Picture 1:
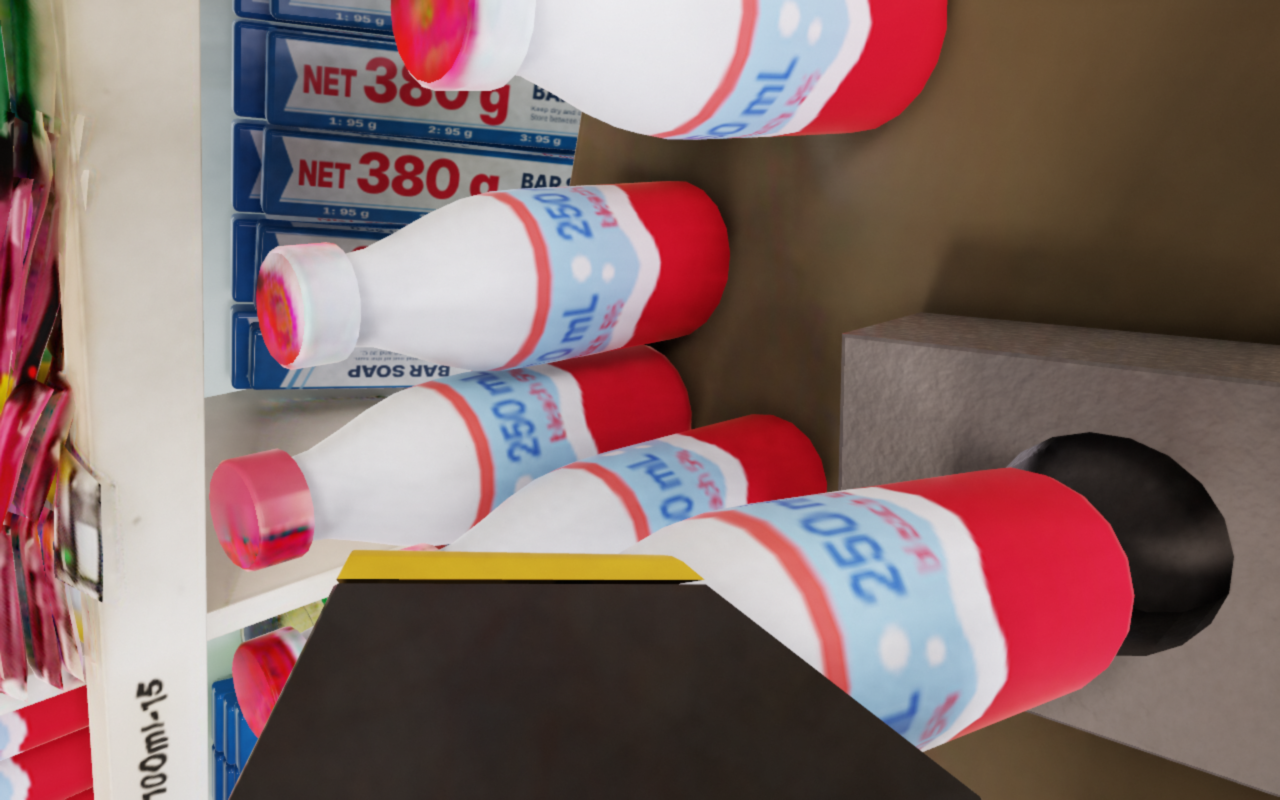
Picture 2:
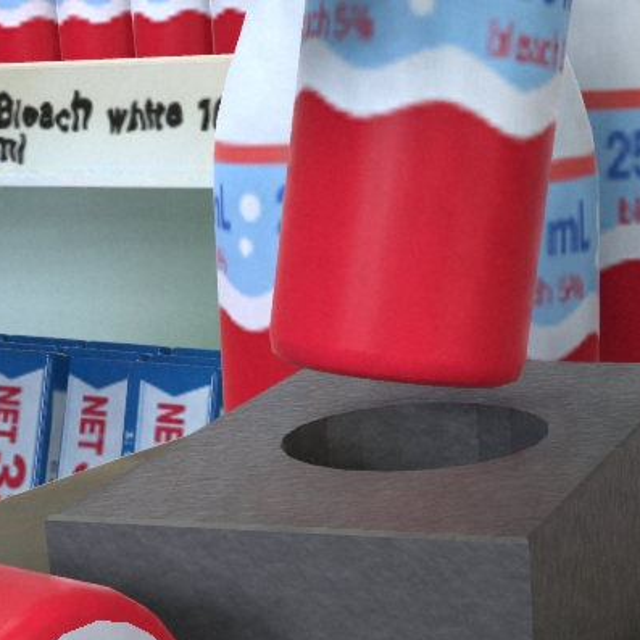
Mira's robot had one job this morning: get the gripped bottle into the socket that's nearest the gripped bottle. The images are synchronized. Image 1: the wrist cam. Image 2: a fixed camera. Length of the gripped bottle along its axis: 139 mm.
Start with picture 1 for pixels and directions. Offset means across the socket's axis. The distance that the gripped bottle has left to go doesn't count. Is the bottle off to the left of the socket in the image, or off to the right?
It's off to the left.

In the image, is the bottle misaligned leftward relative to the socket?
Yes

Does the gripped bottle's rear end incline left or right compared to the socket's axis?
Left

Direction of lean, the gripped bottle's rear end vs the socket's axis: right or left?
Left

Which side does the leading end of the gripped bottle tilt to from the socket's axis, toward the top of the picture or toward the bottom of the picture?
Down

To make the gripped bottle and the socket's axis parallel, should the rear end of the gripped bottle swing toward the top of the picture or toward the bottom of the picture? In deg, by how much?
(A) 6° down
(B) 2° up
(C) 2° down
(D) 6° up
A

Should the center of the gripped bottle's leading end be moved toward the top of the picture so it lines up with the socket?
Yes

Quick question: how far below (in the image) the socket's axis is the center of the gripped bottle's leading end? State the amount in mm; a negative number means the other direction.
7.3
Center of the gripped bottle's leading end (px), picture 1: (1027, 577)
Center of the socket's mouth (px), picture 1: (1098, 545)
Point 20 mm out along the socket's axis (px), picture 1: (1061, 576)
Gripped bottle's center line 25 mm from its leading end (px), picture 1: (952, 597)
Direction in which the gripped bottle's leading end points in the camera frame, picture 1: [0.79, -0.04, 0.61]
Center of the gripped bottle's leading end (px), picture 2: (394, 373)
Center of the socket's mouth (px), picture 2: (414, 434)
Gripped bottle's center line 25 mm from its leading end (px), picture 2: (411, 231)
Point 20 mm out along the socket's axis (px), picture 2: (407, 320)
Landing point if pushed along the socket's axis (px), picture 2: (396, 419)
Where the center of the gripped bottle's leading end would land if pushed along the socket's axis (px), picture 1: (1043, 565)

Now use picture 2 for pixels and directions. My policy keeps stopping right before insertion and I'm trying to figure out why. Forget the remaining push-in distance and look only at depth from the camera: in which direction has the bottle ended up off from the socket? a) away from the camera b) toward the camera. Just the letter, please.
a

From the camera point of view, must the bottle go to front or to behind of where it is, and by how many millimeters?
To front, 12.4 mm
